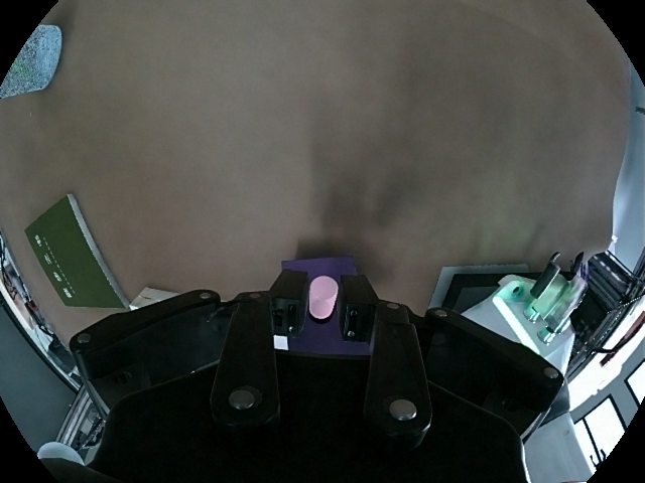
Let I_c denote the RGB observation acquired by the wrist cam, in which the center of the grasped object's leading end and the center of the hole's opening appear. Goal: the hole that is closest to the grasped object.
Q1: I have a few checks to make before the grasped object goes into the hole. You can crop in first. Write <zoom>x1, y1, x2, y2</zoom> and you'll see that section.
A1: <zoom>260, 250, 370, 360</zoom>
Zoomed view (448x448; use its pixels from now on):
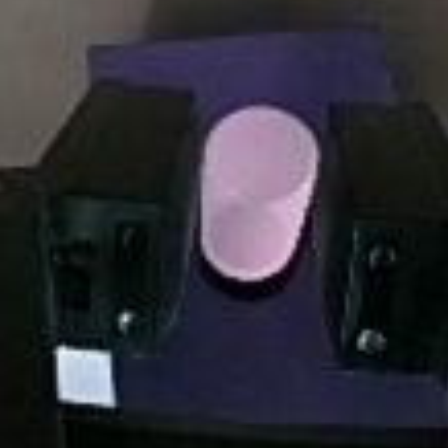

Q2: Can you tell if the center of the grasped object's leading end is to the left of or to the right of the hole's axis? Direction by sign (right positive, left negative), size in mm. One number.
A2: -0.6

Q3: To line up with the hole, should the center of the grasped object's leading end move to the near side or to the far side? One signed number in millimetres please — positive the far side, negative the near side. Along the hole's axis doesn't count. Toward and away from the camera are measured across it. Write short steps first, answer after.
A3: Leading end at (248,235), hole at (248,254)
Gap along the axis ≈ 2.3 mm
Pushed straight in, it lands at (247,240)
Its miss has a component of 13.5 px to the far side
Scale that way ≈ 5.57 px/mm
Offset = 13.5 / 5.57 = 2.4 mm
=> -2.4

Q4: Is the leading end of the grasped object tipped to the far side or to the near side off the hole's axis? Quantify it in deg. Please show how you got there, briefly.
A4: If it were straight, the grasped object would be seen about 21° from end-on
It's seen about 20° from end-on
Its tail end leans 21 - 20 = 1° to the near side, so its leading end points to the far side
=> far side, 1°
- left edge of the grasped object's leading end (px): (201,227)
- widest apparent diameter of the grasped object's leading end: 94 px
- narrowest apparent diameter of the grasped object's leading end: 86 px
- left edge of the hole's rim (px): (199,246)
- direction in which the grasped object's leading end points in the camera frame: [-0.06, 0.58, 0.81]
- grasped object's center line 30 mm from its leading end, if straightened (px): (261,159)
